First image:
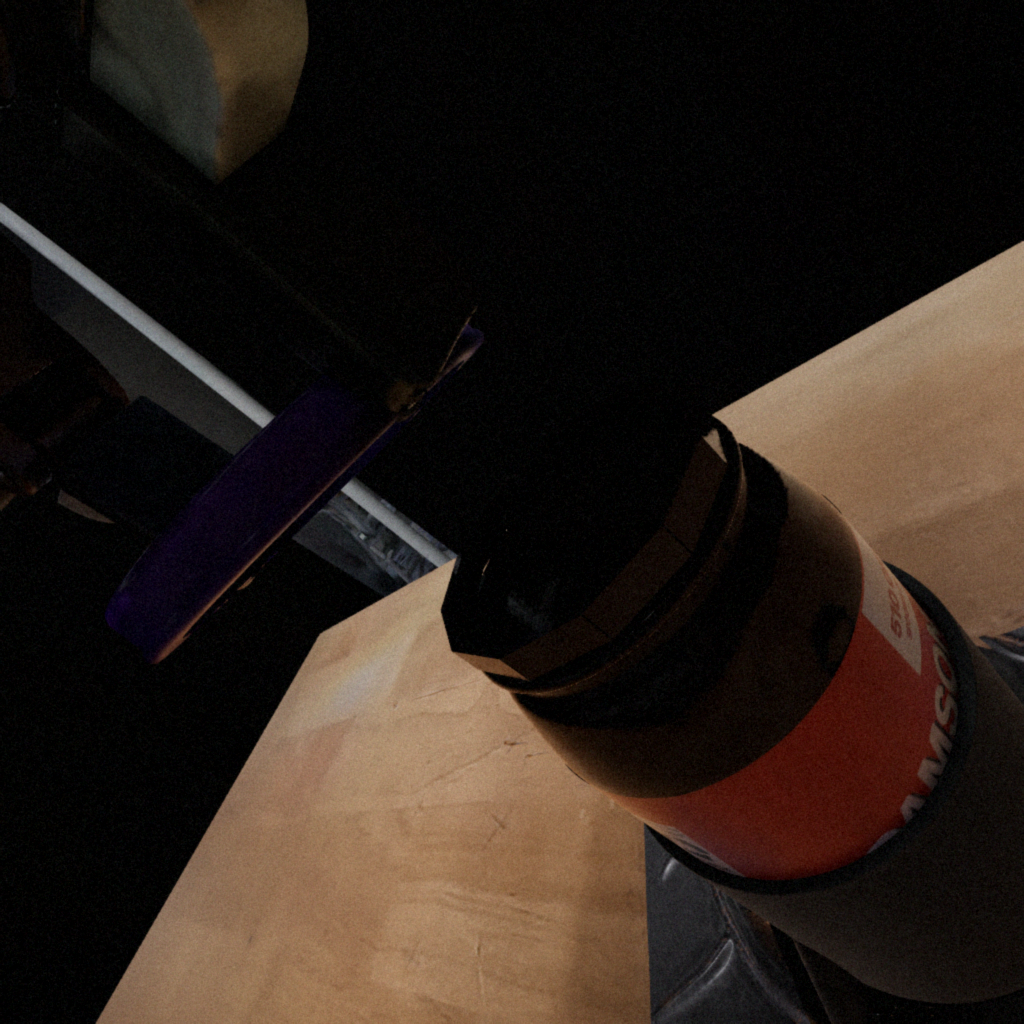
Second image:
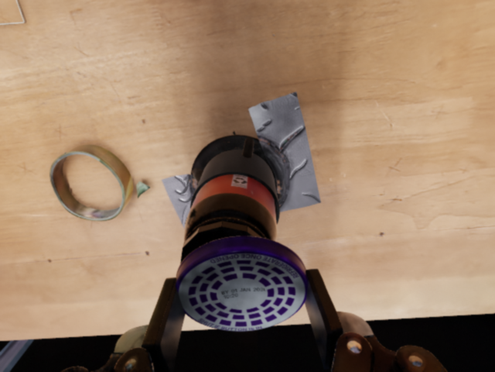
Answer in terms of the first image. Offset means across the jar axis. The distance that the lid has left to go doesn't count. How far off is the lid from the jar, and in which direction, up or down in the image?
21.1 mm down
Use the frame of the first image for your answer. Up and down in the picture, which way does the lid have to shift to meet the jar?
Up
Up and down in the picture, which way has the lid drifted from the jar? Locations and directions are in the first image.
Down
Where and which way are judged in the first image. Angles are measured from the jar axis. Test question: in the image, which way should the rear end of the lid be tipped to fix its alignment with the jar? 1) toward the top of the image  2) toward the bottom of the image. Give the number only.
2
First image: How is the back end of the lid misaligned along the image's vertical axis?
Tilted up
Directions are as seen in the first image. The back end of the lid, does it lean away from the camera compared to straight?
Yes
